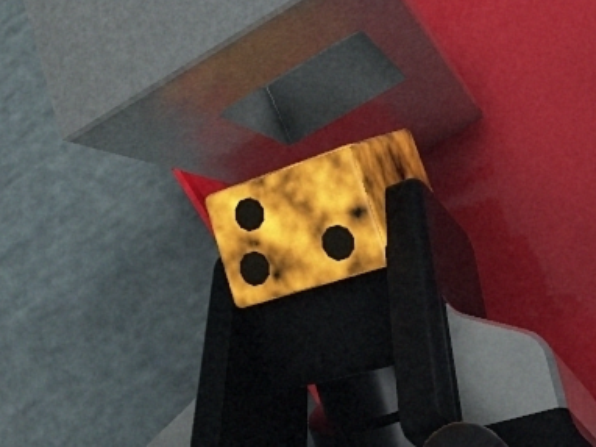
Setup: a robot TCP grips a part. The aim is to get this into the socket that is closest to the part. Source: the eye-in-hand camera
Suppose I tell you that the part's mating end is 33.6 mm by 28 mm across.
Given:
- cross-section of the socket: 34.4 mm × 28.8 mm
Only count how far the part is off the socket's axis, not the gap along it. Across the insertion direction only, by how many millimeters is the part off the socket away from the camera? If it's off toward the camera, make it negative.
-2 mm

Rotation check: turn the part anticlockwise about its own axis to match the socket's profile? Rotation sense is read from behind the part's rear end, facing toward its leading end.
no

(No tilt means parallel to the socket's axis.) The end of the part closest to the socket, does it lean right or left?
It leans right.

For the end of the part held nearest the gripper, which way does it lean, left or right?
left

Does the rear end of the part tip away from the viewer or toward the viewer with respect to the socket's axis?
away

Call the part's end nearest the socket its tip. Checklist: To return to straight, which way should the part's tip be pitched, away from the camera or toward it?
The tip should be pitched 15° away from the camera.

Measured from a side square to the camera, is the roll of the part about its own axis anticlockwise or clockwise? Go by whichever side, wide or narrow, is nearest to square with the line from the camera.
anticlockwise

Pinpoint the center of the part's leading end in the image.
[313, 159]

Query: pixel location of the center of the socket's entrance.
[320, 94]

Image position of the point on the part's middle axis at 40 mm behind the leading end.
[392, 395]

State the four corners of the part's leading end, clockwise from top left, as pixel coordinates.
[200, 197], [350, 143], [410, 126], [286, 171]

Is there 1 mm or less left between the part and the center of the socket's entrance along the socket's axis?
no

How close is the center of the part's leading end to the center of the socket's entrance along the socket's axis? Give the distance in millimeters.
11 mm

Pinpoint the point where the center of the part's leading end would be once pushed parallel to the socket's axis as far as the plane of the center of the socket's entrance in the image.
[289, 105]

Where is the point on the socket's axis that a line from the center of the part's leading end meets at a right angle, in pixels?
[345, 147]
